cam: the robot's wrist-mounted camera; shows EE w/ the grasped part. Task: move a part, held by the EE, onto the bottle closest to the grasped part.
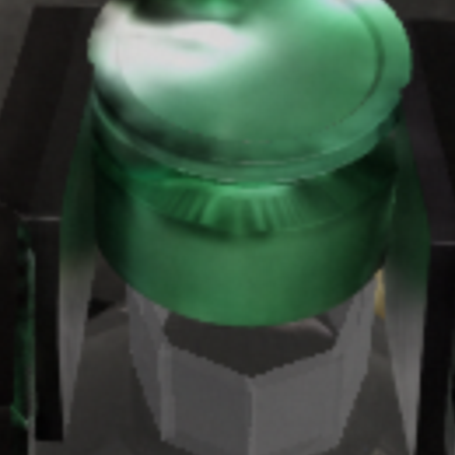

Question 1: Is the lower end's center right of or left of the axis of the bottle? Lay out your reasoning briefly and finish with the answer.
Lower end at [241, 201], bottle at [250, 276]
Gap along the axis ≈ 9.6 mm
Pushed straight on, it lands at [240, 259]
Its miss has a component of 10.1 px left
Scale that way ≈ 9.87 px/mm
Offset = 10.1 / 9.87 = 1.0 mm
=> Left
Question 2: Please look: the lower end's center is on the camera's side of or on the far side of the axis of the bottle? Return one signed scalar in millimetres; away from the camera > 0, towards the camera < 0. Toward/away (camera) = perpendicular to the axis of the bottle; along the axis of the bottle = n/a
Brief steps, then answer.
Lower end at [241, 201], bottle at [250, 276]
Gap along the axis ≈ 9.6 mm
Pushed straight on, it lands at [240, 259]
Its miss has a component of 16.7 px away from the camera
Scale that way ≈ 8.43 px/mm
Offset = 16.7 / 8.43 = 2.0 mm
=> 2.0
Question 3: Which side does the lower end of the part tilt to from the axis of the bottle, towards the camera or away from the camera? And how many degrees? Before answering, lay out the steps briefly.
If it were straight, the part would be seen about 37° from end-on
It's seen about 43° from end-on
Its top leans 43 - 37 = 6° away from the camera, so its lower end points towards the camera
=> Towards, 6°
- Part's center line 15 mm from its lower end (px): [244, 86]
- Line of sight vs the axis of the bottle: 34°
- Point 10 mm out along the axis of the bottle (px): [251, 215]
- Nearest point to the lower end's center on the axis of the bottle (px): [251, 218]
